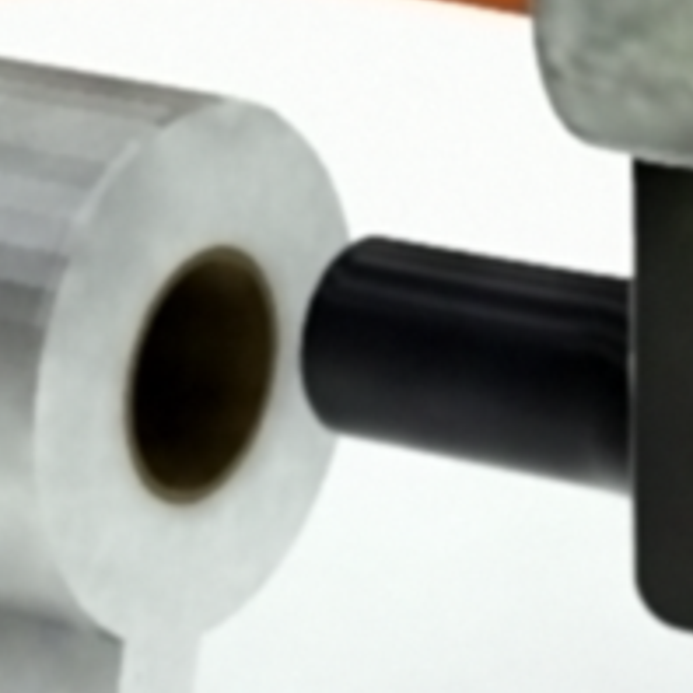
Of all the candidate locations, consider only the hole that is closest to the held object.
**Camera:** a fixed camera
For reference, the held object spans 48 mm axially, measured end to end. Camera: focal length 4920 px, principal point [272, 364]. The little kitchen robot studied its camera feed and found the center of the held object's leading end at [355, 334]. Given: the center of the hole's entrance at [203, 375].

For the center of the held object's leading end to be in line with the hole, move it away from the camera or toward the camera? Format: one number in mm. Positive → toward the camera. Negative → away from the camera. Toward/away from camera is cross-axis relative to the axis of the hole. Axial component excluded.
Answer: -4
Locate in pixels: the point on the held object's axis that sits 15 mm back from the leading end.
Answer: [600, 382]
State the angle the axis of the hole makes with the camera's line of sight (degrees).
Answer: 55.9°
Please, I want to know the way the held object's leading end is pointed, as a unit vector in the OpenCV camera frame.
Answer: [-0.81, -0.16, 0.56]
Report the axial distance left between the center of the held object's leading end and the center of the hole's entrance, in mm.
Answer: 11 mm
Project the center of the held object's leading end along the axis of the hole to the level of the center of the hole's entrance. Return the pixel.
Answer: [178, 298]
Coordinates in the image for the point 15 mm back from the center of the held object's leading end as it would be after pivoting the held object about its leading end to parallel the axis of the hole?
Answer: [601, 384]
